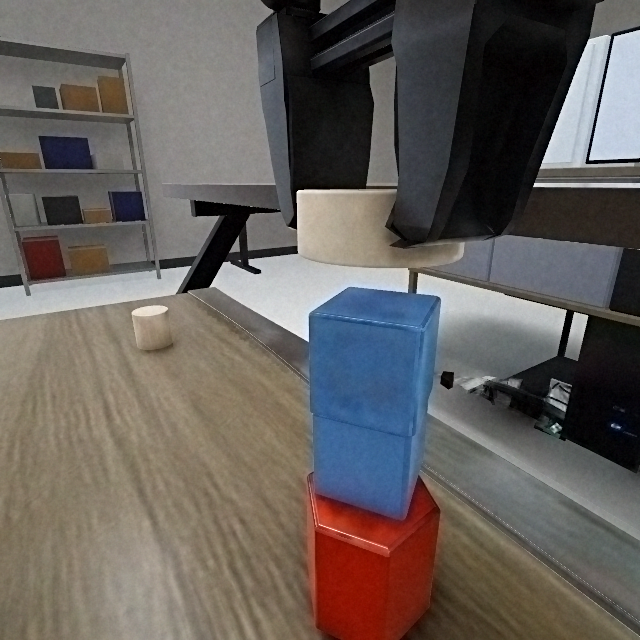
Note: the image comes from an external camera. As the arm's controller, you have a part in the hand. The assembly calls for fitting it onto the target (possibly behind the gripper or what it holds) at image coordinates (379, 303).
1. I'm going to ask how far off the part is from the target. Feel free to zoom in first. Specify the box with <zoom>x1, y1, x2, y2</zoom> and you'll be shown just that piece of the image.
<zoom>230, 160, 490, 420</zoom>
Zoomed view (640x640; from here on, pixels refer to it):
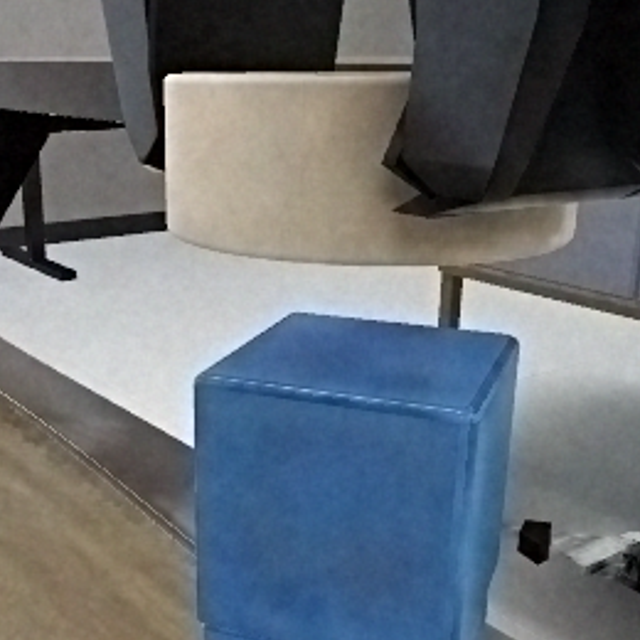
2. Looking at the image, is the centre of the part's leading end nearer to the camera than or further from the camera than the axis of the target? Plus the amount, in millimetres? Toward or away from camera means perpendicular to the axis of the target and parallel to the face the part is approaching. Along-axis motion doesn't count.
nearer, 3.1 mm
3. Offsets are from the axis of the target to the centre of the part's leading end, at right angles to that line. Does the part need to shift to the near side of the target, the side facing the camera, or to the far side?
far
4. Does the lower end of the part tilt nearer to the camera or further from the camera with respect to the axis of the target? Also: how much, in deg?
nearer, 1°
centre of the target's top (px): (367, 352)
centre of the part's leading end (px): (364, 229)
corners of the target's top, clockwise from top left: (188, 374), (289, 308), (524, 332), (478, 415)
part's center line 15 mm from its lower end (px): (371, 76)
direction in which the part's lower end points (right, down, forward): [0.00, 0.95, 0.32]
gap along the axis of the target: 14.1 mm
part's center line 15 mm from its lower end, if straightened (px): (371, 76)
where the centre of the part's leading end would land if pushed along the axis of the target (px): (358, 360)
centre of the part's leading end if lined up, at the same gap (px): (373, 224)
